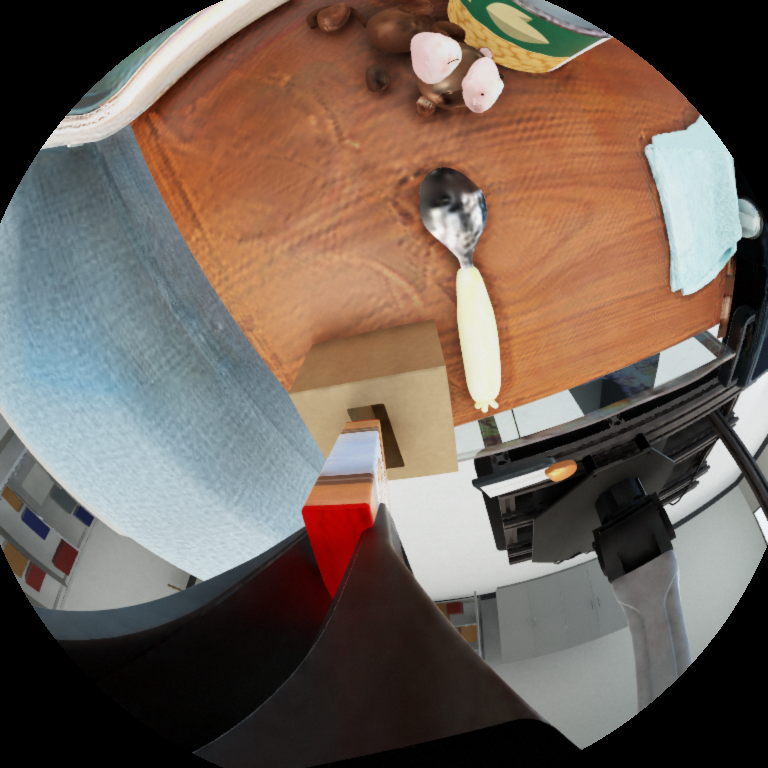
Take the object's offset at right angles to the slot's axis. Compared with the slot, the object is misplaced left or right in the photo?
Left
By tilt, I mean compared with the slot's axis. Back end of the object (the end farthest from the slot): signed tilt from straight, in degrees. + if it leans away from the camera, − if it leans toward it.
-28°
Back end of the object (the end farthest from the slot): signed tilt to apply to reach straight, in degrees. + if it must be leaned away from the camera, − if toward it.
28°
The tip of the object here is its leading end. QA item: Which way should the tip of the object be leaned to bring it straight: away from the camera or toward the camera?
The tip should be leaned 28° toward the camera.
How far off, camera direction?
3 mm too far from the camera.
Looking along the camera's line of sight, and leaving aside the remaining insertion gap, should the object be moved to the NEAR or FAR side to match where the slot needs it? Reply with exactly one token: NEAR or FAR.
NEAR
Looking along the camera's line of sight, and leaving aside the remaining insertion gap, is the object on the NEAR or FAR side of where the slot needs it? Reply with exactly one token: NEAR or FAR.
FAR
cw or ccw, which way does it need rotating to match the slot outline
ccw
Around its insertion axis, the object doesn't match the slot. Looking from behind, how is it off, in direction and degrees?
Clockwise by 7°
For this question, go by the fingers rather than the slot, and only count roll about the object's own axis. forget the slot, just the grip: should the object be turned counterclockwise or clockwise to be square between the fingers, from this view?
counterclockwise
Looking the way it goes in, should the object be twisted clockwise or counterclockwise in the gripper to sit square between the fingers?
It should be twisted counterclockwise in the gripper.
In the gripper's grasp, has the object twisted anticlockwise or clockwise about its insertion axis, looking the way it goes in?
Clockwise
